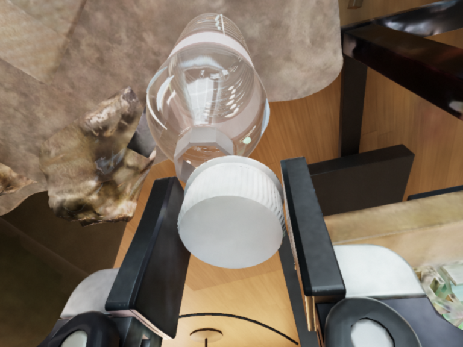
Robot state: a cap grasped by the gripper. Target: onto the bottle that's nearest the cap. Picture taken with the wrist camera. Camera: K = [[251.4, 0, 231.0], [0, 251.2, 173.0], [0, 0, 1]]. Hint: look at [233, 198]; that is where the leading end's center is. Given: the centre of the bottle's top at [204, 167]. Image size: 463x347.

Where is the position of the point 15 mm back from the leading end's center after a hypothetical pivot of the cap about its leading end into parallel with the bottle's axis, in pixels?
[236, 238]

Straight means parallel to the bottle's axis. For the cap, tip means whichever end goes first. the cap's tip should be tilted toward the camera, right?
yes

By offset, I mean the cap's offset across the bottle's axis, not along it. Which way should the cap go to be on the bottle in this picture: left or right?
left

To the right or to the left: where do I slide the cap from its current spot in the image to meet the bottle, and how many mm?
To the left, 10.1 mm

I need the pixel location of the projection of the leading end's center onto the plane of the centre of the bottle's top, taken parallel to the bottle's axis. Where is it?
[230, 157]

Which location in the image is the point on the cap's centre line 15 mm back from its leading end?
[230, 234]

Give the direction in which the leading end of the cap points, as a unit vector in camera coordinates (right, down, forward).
[0.06, -0.55, 0.84]

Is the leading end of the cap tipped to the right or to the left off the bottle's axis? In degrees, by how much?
Right, 6.1°

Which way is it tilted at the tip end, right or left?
right

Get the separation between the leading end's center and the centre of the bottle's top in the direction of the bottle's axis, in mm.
22.1 mm

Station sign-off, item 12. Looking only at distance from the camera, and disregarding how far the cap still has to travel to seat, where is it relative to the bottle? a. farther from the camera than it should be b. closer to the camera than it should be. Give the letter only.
b

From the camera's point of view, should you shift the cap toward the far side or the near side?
The far side
